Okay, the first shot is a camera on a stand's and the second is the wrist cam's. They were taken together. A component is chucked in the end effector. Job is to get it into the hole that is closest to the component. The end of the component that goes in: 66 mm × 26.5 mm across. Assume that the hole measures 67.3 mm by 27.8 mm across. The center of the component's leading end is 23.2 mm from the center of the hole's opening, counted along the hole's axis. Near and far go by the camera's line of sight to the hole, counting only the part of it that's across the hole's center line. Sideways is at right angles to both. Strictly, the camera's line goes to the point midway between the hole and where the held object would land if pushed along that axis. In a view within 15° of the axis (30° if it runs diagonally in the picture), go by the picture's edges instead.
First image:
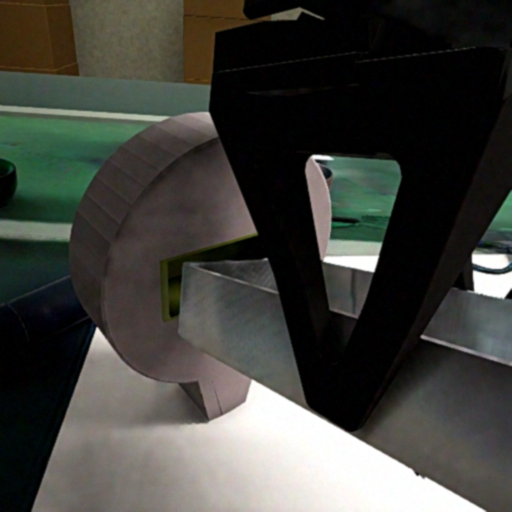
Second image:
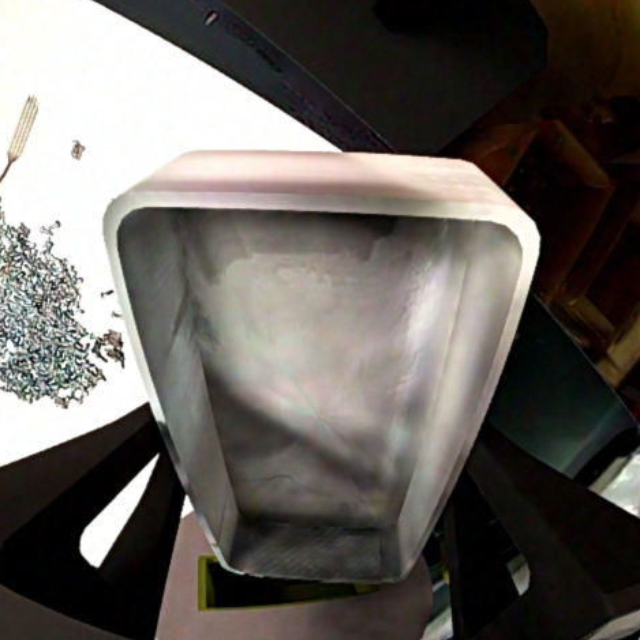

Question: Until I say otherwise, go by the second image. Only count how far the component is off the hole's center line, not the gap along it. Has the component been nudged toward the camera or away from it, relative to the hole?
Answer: Toward it

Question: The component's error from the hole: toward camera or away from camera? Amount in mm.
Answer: Toward camera, 3 mm.

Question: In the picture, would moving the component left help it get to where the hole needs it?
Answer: Yes

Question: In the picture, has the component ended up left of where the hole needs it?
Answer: No

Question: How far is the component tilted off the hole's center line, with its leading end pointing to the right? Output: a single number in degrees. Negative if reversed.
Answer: 1

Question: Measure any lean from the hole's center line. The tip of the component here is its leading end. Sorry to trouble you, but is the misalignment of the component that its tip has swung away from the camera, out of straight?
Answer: Yes

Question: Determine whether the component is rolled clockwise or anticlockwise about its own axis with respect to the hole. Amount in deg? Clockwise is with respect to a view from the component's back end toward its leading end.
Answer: Clockwise, 14°
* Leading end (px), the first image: (245, 291)
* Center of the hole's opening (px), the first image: (235, 268)
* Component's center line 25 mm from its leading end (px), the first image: (289, 306)
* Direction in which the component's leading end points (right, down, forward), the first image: [-0.65, -0.16, 0.75]
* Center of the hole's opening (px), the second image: (285, 577)
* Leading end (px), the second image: (315, 551)
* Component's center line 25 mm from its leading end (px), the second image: (315, 525)
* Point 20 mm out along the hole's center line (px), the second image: (283, 550)
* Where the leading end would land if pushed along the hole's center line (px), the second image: (315, 583)
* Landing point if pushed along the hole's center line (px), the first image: (213, 266)

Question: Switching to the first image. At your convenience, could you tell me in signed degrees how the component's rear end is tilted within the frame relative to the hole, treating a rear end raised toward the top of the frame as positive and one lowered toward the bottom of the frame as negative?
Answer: +13°
